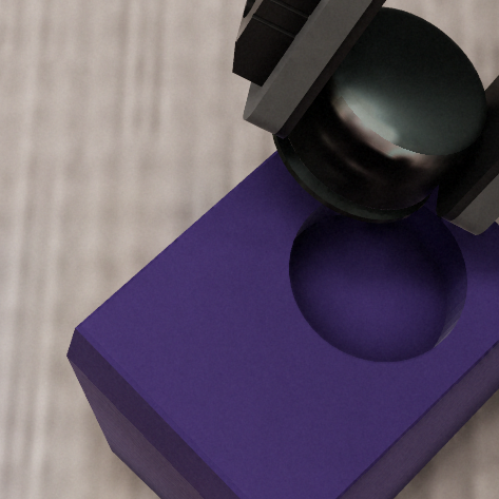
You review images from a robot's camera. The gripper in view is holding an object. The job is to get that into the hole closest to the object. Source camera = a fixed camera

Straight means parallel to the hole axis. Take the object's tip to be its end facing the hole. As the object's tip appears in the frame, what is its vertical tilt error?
Tip tilted down
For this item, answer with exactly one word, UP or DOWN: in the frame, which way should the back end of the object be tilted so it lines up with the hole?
DOWN
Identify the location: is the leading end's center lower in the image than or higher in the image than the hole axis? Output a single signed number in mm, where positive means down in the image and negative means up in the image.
-17
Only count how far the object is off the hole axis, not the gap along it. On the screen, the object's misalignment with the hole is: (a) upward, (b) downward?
(a) upward
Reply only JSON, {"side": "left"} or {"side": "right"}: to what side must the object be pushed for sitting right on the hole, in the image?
{"side": "right"}
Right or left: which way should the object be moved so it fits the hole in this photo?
right
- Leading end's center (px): (353,144)
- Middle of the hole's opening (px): (378,274)
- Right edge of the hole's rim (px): (467,278)
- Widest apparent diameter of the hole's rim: 183 px
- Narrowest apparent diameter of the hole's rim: 166 px
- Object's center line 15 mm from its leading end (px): (401,88)
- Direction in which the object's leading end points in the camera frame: [-0.36, 0.44, 0.82]
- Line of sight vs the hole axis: 25 deg
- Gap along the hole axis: 13 mm
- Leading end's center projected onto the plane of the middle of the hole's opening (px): (333,176)
